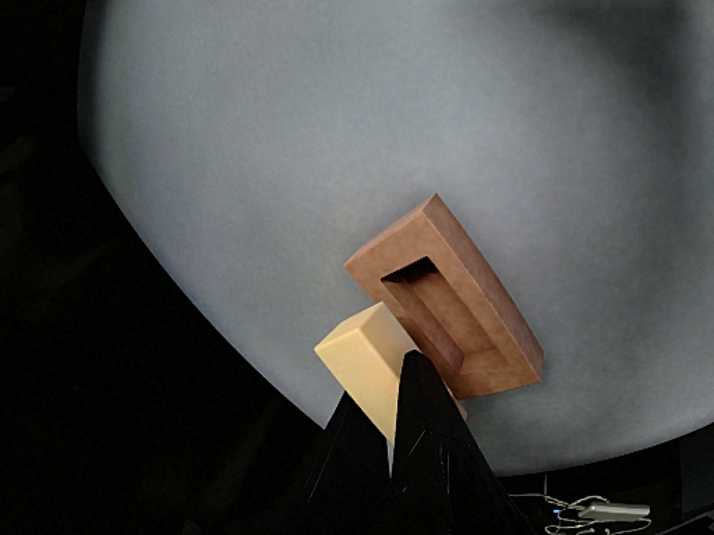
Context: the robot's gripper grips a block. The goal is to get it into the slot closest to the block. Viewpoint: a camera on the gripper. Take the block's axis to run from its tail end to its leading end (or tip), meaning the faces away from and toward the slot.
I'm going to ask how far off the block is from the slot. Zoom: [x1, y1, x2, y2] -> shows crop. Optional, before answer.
[320, 180, 610, 470]
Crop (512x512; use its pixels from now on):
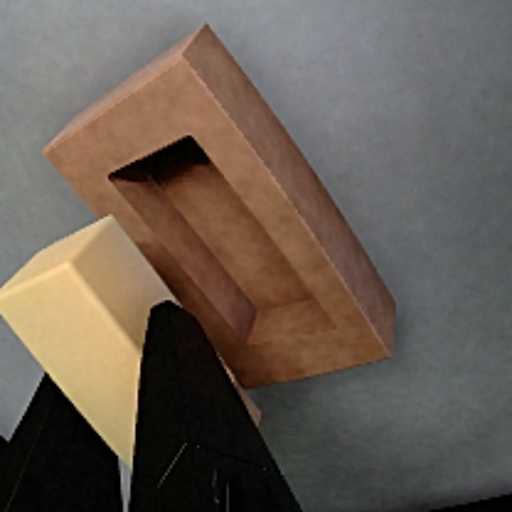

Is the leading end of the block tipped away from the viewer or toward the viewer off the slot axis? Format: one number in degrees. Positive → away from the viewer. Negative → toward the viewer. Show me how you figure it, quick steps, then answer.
If it were straight, the block would be seen about 55° from end-on
It's seen about 41° from end-on
Its tail end leans 55 - 41 = 14° toward the viewer, so its leading end points away from the viewer
Answer: 14

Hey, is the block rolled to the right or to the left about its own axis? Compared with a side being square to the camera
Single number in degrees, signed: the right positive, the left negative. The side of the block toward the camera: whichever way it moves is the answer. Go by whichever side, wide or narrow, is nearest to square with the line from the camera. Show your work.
Across its leading end, its midline runs from (74, 229) to (222, 425)
Square to the camera, that would run from (38, 274) to (271, 392)
So it's rolled about 32° to the right
Answer: 32

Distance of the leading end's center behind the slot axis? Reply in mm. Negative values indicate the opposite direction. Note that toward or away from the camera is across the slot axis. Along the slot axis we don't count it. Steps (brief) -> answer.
Leading end at (154, 335), slot at (227, 255)
Gap along the axis ≈ 22.4 mm
Pushed straight in, it lands at (186, 269)
Its miss has a component of 28.4 px away from the viewer
Scale that way ≈ 2.89 px/mm
Offset = 28.4 / 2.89 = 9.8 mm
Answer: 9.8

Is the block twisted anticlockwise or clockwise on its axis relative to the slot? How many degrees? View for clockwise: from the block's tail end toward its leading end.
anticlockwise, 1°
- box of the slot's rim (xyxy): [107, 139, 334, 343]
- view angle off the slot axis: 44°
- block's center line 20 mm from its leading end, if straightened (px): (116, 406)
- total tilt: 14°
